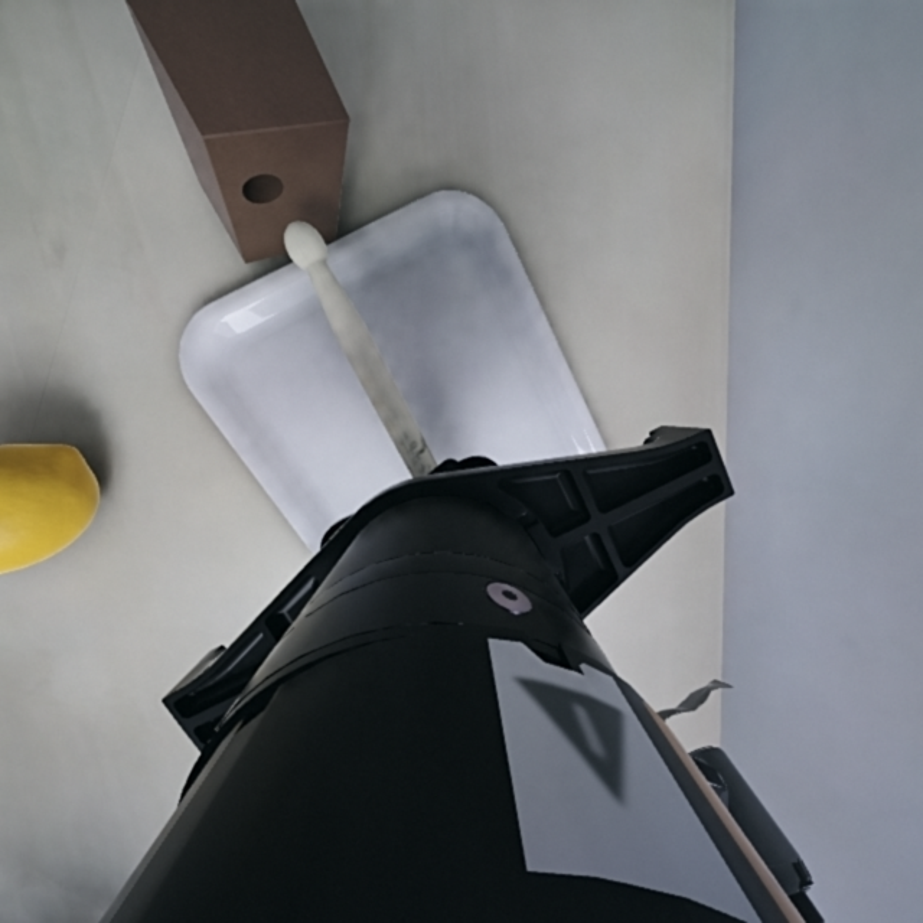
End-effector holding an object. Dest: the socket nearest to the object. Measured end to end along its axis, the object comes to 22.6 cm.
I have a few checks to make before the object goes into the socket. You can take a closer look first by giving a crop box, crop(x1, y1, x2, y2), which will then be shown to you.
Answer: crop(160, 140, 400, 380)
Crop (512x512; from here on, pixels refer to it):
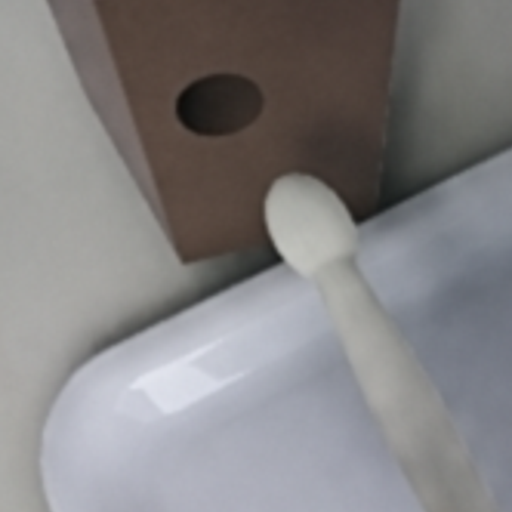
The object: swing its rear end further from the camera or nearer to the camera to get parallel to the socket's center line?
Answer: nearer
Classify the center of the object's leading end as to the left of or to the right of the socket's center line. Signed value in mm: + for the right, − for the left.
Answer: +4
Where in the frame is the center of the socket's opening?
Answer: (220, 106)
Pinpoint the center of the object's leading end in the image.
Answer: (286, 179)
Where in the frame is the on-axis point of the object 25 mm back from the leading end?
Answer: (356, 312)
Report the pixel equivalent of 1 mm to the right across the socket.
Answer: 5.5
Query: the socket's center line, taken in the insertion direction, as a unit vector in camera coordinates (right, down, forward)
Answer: [-0.43, -0.88, -0.21]
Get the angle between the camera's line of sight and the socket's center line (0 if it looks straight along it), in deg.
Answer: 57°
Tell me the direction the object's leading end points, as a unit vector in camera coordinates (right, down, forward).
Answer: [-0.42, -0.86, -0.27]
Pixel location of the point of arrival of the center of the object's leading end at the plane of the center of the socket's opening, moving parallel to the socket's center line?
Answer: (242, 97)
